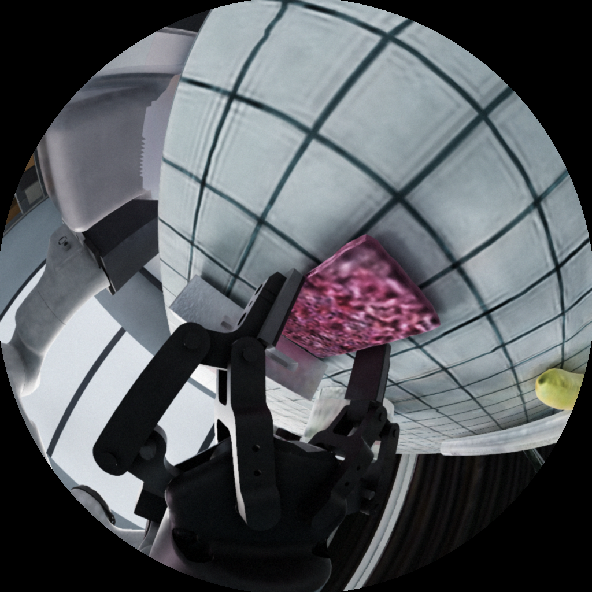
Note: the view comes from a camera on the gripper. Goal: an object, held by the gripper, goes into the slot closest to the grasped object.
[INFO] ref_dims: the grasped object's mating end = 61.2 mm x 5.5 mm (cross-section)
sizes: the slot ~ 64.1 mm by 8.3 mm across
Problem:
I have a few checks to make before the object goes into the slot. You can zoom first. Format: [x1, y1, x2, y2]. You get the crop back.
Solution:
[130, 150, 470, 490]
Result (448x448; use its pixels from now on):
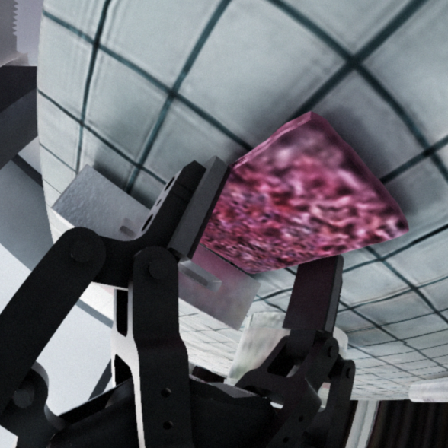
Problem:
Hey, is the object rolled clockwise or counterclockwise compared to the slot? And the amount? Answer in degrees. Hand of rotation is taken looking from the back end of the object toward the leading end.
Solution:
4 deg counterclockwise
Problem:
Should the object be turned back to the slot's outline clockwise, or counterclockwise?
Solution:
clockwise
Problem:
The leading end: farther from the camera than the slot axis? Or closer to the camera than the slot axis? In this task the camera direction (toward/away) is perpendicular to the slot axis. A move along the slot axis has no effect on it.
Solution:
Farther
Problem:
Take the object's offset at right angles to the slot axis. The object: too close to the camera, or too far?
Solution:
Too far
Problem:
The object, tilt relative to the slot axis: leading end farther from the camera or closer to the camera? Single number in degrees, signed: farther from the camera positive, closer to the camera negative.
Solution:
-12
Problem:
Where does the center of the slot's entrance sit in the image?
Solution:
[170, 256]
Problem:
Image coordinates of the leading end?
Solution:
[210, 246]
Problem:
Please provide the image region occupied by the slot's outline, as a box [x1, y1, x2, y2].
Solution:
[117, 217, 221, 292]
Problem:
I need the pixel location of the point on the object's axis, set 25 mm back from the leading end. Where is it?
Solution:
[239, 236]
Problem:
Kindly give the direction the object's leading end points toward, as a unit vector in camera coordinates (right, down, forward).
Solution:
[-0.55, 0.35, 0.76]
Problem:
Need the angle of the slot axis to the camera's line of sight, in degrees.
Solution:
14
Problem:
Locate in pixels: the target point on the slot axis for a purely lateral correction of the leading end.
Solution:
[173, 256]
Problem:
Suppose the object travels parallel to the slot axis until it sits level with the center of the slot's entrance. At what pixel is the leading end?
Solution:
[207, 247]
